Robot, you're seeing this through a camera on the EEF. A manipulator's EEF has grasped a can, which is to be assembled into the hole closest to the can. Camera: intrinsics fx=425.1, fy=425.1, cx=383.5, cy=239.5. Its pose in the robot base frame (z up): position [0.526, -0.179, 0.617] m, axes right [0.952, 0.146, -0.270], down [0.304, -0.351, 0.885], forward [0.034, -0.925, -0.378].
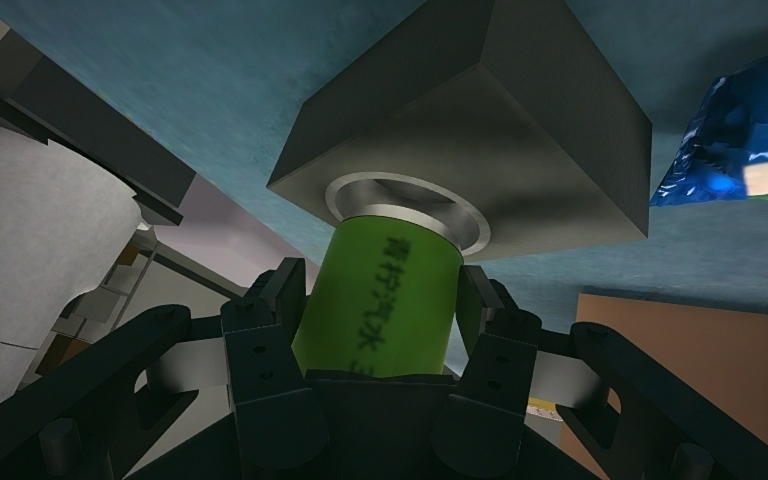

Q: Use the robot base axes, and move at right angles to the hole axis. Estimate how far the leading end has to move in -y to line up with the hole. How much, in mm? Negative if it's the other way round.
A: -10
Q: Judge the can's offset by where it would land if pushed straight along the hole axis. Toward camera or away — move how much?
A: 10 mm toward the camera.
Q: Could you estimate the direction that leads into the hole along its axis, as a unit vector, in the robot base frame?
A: [0.00, 0.00, -1.00]
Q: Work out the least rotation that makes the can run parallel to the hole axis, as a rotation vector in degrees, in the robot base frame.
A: [3, 0, 0]
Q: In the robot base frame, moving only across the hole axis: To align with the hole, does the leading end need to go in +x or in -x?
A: -x
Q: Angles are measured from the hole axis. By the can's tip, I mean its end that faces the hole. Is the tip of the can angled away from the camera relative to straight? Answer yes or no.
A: yes
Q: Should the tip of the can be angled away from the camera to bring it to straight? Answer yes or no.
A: no
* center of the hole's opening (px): (405, 221)
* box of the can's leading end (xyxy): [346, 203, 461, 263]
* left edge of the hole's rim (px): (334, 200)
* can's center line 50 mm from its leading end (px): (368, 353)
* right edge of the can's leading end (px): (459, 253)
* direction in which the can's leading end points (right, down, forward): [0.27, -0.86, 0.43]
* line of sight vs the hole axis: 64.5°
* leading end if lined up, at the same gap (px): (403, 226)
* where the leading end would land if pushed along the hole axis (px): (403, 231)
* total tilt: 3.1°
